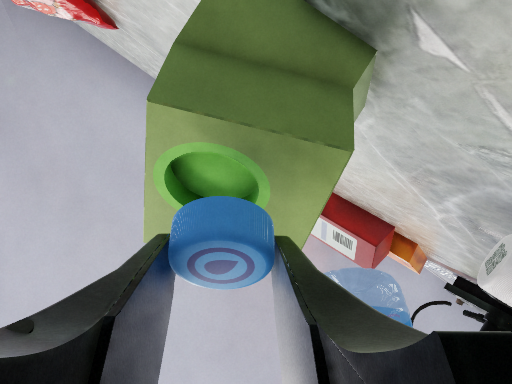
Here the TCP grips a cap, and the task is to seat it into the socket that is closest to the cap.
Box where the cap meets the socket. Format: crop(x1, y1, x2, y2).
crop(100, 60, 350, 310)
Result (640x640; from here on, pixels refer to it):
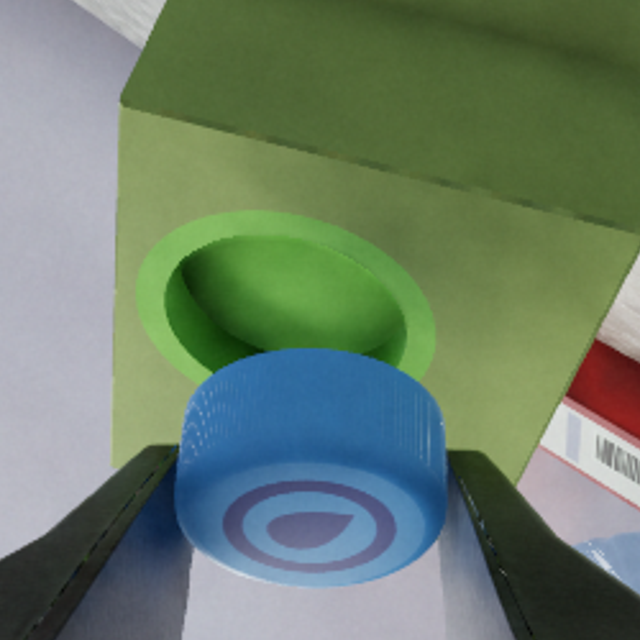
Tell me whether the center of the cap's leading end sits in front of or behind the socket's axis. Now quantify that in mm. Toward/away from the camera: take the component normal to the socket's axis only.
In front, 2.7 mm
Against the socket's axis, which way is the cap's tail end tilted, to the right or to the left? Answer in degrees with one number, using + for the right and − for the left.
7.5
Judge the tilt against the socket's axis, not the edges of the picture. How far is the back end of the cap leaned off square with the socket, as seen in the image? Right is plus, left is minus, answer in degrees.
7.5°
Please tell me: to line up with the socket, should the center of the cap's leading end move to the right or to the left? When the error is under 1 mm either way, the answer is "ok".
Left
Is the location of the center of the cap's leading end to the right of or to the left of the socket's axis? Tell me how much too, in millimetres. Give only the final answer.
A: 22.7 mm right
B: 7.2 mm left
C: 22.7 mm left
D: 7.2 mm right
D
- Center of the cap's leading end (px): (315, 433)
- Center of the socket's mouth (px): (285, 324)
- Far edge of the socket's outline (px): (269, 397)
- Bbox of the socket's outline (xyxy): [164, 234, 406, 401]
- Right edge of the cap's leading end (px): (441, 448)
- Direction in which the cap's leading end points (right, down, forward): [0.00, -0.75, 0.66]
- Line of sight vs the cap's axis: 53.7°
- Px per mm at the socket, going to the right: 7.2
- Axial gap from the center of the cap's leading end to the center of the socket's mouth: 18.7 mm
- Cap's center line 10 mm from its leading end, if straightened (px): (300, 498)
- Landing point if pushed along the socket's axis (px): (339, 324)
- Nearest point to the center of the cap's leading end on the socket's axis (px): (256, 432)
